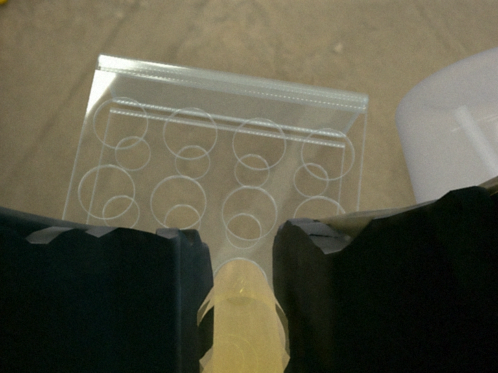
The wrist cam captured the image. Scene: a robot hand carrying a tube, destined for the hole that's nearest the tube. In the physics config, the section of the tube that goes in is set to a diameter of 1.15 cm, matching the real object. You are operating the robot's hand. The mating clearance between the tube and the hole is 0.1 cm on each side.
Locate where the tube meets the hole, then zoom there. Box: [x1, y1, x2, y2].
[180, 200, 310, 330]
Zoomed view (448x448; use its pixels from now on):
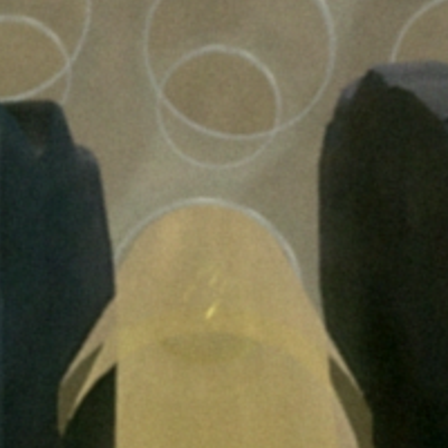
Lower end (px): [206, 282]
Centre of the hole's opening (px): [204, 296]
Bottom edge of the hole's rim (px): [204, 394]
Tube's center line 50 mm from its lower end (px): [207, 383]
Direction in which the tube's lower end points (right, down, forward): [-0.02, 0.07, 1.00]
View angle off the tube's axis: 5°
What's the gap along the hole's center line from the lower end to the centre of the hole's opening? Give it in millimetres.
Unclear from nearly end-on: roughly 0 to 13 mm. A side view would settle it.
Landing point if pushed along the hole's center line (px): [204, 286]
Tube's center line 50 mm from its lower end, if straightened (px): [263, 182]
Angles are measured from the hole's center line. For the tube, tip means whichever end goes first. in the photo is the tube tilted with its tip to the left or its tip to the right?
right
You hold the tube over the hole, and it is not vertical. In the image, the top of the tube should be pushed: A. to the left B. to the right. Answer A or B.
B
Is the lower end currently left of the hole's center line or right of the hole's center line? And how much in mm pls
Left, 0.1 mm
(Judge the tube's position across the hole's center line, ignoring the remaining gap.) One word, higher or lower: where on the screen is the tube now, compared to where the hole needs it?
higher
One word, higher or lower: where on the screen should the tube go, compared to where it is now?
lower
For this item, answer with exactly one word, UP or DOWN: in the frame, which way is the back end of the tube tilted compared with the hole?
DOWN
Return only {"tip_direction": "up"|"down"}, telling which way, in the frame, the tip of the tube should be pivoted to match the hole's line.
{"tip_direction": "down"}
